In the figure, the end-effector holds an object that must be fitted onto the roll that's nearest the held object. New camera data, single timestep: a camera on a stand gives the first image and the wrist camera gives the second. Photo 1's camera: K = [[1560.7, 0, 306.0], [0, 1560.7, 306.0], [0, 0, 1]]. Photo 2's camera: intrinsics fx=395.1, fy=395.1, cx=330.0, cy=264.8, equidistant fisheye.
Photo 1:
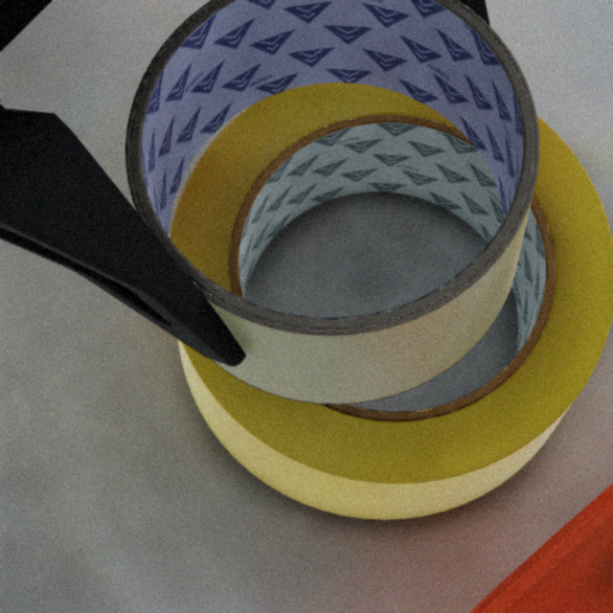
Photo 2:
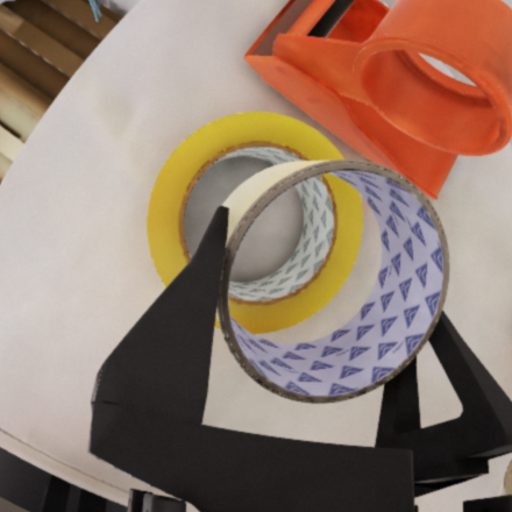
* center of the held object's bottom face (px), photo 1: (336, 231)
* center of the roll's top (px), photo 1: (392, 262)
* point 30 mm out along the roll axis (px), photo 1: (402, 216)
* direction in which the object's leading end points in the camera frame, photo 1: [0.04, 0.36, 0.93]
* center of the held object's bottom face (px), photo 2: (302, 260)
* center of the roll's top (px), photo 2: (262, 224)
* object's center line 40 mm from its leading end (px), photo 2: (341, 287)
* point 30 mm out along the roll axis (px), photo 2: (279, 229)
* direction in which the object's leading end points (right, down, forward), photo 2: [-0.38, -0.23, 0.89]
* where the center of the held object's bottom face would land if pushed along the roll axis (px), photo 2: (280, 250)
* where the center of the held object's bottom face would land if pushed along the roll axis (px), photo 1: (331, 279)

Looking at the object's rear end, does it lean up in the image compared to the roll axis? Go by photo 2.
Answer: no

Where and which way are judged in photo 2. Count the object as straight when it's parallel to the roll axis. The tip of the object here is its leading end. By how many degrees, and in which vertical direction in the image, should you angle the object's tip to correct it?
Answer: 4° down

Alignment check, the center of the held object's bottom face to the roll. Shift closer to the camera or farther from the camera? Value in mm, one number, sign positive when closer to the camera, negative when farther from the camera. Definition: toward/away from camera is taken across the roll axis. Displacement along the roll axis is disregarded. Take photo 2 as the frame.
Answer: 13.3

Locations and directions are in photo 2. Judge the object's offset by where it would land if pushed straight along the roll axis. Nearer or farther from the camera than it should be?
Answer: farther

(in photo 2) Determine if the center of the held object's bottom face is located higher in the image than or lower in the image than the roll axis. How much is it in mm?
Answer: lower, 8.7 mm

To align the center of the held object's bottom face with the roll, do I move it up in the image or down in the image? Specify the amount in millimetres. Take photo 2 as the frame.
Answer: up, 8.7 mm

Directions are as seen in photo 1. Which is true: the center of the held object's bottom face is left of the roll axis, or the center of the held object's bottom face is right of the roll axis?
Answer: left

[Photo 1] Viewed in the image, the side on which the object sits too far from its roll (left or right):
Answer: Left

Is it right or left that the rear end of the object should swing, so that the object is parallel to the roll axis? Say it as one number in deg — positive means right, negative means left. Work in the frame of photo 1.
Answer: 4

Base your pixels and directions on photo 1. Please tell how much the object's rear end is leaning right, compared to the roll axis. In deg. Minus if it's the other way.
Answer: -4
